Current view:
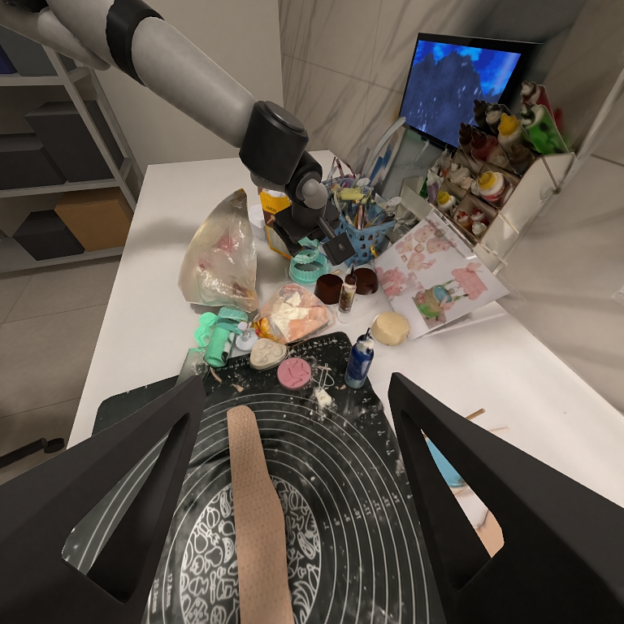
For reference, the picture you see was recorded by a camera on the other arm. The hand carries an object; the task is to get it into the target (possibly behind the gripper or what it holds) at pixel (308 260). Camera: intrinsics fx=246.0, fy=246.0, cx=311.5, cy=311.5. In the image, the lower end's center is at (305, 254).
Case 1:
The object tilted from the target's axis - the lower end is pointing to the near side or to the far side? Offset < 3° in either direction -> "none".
far side
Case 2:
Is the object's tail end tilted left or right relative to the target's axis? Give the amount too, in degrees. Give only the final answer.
left, 9°
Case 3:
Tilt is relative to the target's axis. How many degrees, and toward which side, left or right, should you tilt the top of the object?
9 degrees, right
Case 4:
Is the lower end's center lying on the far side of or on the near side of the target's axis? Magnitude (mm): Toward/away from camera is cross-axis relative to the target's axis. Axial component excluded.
Hard to tell from this view: probably between 3 mm to the near side and 13 mm to the far side. I'd look again from closer, or from another side.
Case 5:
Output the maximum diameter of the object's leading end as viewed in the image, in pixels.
28 px
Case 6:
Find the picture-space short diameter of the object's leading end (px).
19 px
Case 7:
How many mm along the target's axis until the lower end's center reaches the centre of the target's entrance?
Hard to tell from this far: probably 0 to 30 mm. A closer look would help.
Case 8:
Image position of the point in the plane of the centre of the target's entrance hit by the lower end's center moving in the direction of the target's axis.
(305, 257)
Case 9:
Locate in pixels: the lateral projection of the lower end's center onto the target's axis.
(308, 256)
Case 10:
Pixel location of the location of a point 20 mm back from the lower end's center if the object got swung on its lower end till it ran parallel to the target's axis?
(305, 246)
